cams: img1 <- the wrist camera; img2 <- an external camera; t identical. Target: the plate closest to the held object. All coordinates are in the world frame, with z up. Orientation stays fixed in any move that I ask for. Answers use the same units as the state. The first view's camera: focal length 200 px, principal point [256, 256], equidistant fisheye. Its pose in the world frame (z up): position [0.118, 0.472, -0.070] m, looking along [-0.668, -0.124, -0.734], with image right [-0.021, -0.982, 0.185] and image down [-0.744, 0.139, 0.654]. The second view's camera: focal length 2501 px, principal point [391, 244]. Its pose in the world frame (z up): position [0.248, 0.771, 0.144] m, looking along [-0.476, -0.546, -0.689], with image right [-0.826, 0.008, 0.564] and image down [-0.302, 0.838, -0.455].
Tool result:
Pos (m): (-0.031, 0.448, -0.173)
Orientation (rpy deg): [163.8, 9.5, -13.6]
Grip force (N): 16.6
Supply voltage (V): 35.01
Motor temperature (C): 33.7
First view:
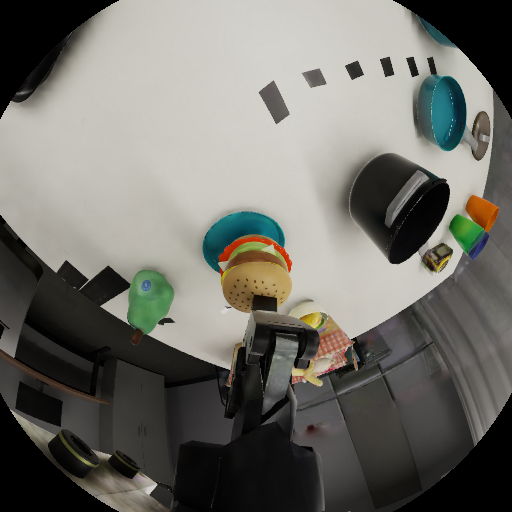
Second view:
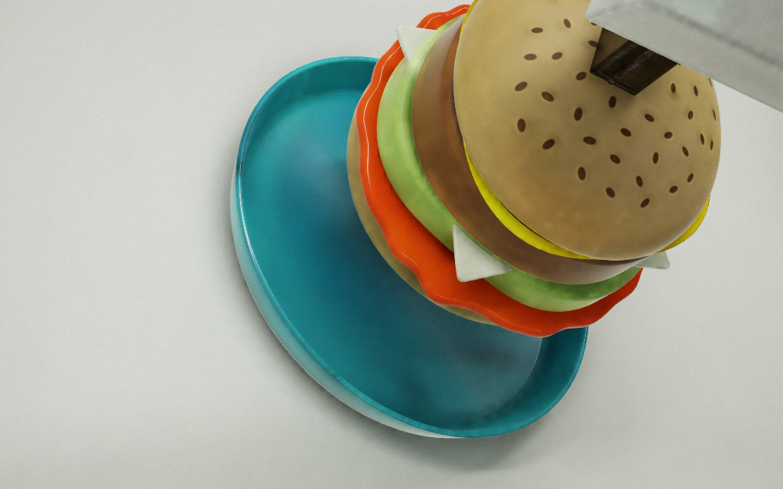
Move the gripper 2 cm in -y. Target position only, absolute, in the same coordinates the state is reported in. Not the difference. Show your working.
Now at (-0.031, 0.448, -0.173)
Move by (0.000, -0.020, 0.000)
x: -0.031 + 0.000 = -0.031
y: 0.448 - 0.020 = 0.428
z: -0.173 + 0.000 = -0.173
Answer: (-0.031, 0.428, -0.173)
